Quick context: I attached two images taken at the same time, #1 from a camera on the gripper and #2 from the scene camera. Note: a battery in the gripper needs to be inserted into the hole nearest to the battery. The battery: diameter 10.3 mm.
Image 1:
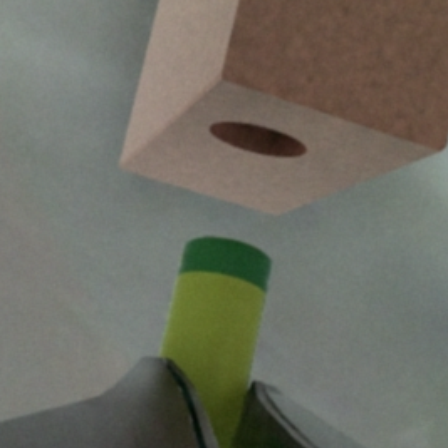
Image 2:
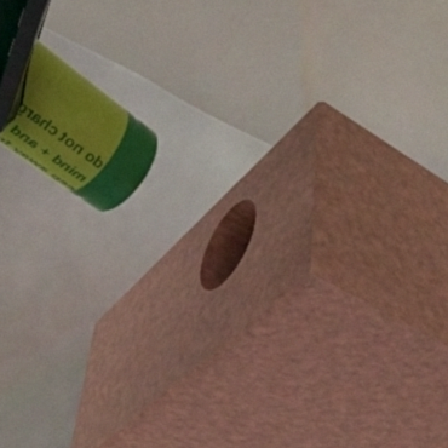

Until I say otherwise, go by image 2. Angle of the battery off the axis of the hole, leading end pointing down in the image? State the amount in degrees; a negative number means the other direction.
8

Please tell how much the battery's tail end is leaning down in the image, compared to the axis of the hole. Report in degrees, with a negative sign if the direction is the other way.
-8

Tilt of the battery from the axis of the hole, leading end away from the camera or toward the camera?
away

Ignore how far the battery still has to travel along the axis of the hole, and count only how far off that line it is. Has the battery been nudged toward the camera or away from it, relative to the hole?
Toward it

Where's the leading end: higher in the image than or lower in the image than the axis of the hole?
higher

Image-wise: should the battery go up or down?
Down

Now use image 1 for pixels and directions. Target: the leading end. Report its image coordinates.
(230, 244)

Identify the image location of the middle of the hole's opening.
(258, 140)

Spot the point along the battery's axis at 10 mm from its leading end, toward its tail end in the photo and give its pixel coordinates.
(212, 328)

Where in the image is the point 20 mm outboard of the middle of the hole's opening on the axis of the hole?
(217, 309)

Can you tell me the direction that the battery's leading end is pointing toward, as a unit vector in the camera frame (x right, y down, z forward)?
[0.20, -0.95, 0.22]

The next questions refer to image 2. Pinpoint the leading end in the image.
(136, 179)

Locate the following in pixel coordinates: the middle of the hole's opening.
(227, 244)

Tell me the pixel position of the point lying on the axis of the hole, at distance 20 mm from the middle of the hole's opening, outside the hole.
(64, 159)

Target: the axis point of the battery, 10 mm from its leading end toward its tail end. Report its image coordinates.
(57, 121)

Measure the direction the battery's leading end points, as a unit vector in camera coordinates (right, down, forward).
[0.64, 0.45, 0.62]

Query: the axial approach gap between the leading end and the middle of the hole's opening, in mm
12.7 mm

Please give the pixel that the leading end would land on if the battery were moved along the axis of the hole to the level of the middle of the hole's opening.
(235, 232)

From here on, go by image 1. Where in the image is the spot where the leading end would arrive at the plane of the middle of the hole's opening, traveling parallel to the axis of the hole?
(256, 135)
